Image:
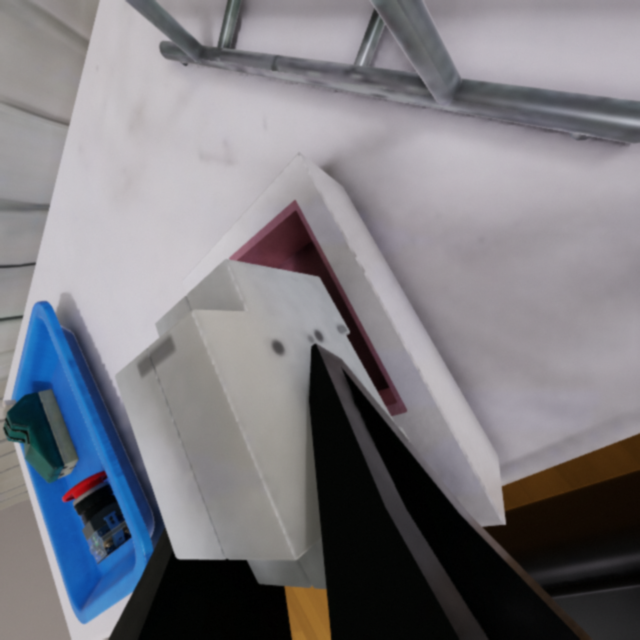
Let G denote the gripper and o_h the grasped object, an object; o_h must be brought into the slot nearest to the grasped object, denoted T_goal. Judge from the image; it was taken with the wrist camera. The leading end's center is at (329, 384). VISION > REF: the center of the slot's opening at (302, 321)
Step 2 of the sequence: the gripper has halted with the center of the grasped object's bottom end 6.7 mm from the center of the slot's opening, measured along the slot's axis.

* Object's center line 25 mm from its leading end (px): (283, 414)
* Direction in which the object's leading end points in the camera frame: [0.50, -0.10, 0.86]
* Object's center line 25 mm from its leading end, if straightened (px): (282, 412)
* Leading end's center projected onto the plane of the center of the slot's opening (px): (338, 378)

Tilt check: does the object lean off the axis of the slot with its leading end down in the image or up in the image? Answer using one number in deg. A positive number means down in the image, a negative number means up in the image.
-1

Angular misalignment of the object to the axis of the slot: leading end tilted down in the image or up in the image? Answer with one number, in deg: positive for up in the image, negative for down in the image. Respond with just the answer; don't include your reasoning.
1

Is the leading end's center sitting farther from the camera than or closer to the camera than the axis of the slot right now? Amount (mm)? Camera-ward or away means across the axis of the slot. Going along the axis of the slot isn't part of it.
6.5 mm closer

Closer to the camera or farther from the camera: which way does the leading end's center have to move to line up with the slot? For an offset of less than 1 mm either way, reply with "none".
Farther

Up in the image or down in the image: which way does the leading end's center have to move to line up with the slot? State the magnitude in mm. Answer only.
24.0 mm up

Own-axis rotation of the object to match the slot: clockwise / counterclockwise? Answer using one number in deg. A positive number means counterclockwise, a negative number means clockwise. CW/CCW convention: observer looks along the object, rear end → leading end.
-1

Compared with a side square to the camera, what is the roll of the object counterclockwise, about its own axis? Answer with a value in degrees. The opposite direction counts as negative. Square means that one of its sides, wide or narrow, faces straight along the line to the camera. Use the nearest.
-5
